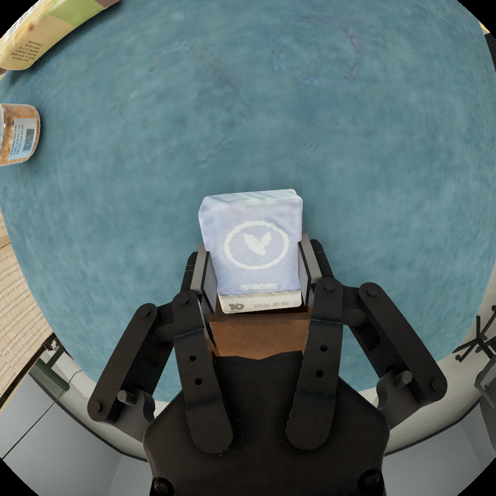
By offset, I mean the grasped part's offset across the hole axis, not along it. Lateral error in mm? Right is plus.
-7.6 mm

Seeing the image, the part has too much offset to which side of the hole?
The left

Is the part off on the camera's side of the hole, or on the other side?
the camera's side

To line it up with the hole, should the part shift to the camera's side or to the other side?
the other side

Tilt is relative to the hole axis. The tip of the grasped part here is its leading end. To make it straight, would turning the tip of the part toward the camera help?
Yes

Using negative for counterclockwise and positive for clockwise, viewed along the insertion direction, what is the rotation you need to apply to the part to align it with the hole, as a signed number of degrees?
+2°

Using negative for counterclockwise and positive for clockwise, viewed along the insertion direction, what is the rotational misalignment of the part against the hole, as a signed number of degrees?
-2°

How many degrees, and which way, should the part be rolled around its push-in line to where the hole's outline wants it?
2° clockwise.

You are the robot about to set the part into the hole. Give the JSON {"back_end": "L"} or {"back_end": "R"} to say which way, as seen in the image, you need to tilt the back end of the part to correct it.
{"back_end": "R"}

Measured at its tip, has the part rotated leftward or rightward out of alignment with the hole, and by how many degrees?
Rightward, 3°
